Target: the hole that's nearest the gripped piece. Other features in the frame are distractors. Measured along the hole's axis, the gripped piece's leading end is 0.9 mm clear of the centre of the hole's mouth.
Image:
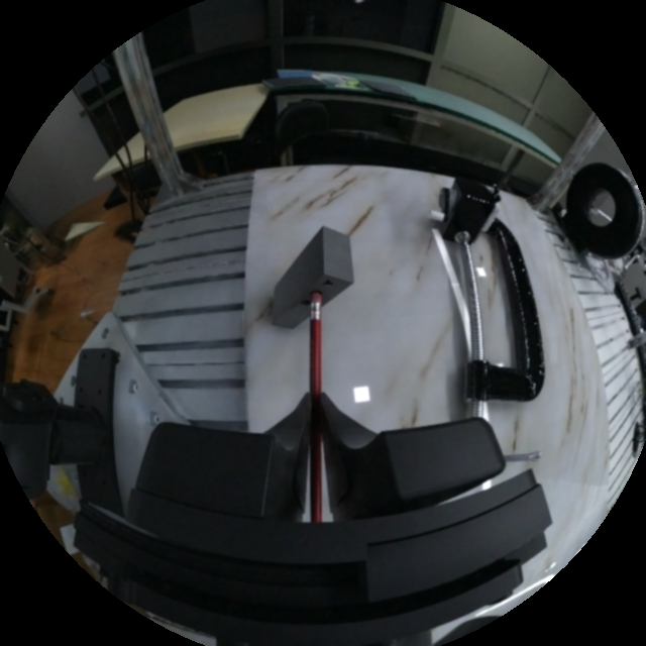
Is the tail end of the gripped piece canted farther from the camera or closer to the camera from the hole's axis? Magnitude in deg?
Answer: 2 degrees farther
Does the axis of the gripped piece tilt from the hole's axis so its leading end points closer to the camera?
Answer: yes
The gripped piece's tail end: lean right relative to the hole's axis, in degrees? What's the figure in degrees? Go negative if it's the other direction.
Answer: -1
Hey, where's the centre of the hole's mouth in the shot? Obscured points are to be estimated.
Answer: (316, 293)
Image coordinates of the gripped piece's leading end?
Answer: (315, 294)
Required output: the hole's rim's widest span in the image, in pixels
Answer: 13
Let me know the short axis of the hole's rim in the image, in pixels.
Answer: 6
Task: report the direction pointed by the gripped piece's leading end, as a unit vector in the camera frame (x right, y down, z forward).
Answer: [-0.01, -0.94, 0.33]
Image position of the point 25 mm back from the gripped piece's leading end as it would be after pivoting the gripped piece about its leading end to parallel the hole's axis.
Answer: (315, 328)
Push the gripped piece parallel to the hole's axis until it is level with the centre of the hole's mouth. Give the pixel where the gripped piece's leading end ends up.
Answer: (315, 293)
